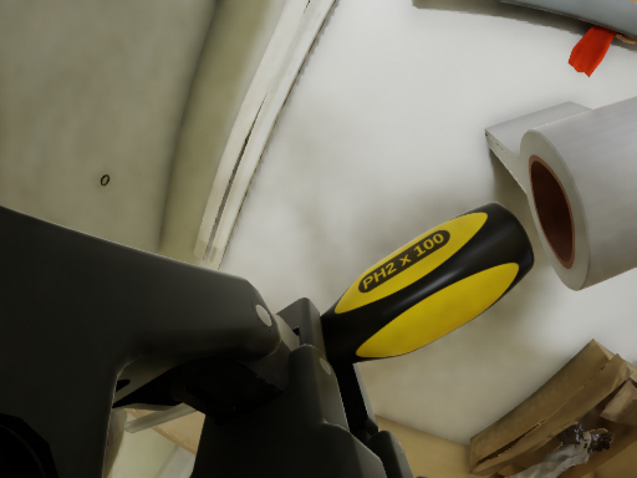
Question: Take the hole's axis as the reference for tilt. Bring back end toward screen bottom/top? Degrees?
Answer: Toward screen top, 15°
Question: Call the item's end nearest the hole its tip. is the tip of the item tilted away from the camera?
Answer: yes
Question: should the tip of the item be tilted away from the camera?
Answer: no
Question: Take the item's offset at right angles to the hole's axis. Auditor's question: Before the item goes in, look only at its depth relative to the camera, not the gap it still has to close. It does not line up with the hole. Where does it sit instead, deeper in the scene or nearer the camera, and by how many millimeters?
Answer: Nearer the camera, 6.3 mm
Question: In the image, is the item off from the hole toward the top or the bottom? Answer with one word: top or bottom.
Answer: bottom
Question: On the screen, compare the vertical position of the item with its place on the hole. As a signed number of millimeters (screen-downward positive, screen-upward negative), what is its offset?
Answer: +2.2 mm
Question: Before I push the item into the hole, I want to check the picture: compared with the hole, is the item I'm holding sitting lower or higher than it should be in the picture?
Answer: lower
